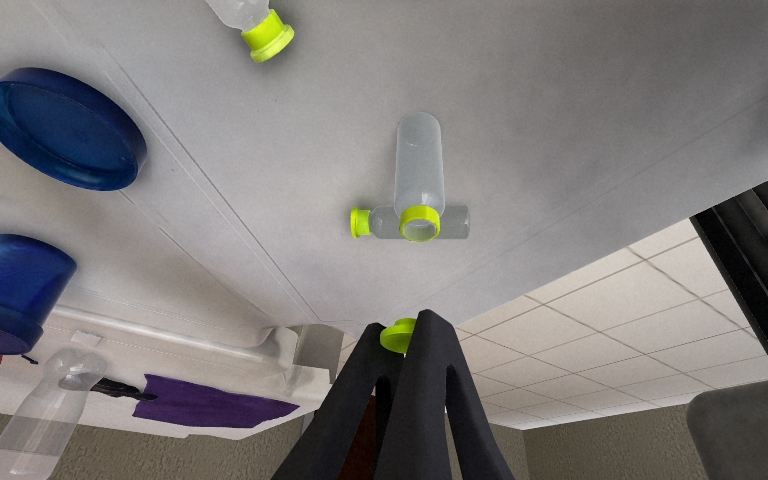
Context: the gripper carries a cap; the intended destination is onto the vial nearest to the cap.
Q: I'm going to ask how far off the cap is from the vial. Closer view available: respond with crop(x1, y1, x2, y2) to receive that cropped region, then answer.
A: crop(340, 190, 510, 360)
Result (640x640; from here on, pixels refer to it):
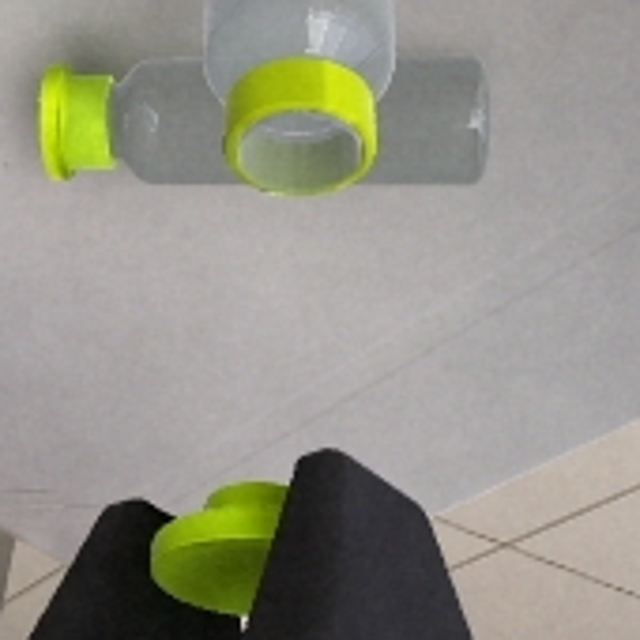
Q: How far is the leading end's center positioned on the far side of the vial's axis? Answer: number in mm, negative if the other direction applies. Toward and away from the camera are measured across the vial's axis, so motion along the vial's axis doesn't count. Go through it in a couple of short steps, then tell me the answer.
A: Leading end at (263, 504), vial at (299, 153)
Gap along the axis ≈ 33.2 mm
Pushed straight on, it lands at (269, 184)
Its miss has a component of 30.7 px further from the camera
Scale that way ≈ 6.46 px/mm
Offset = 30.7 / 6.46 = 4.8 mm
So: 4.8
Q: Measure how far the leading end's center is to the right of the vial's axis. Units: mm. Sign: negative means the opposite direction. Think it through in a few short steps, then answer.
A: Leading end at (263, 504), vial at (299, 153)
Gap along the axis ≈ 33.2 mm
Pushed straight on, it lands at (269, 184)
Its miss has a component of 29.3 px to the left
Scale that way ≈ 10.55 px/mm
Offset = 29.3 / 10.55 = 2.8 mm
So: -2.8
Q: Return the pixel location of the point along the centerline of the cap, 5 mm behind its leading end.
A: (261, 563)
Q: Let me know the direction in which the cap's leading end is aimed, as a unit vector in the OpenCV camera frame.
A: [0.08, -0.81, 0.59]
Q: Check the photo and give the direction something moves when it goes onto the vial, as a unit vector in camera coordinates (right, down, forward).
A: [0.06, -0.80, 0.60]
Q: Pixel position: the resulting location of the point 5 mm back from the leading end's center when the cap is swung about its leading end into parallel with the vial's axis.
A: (262, 563)
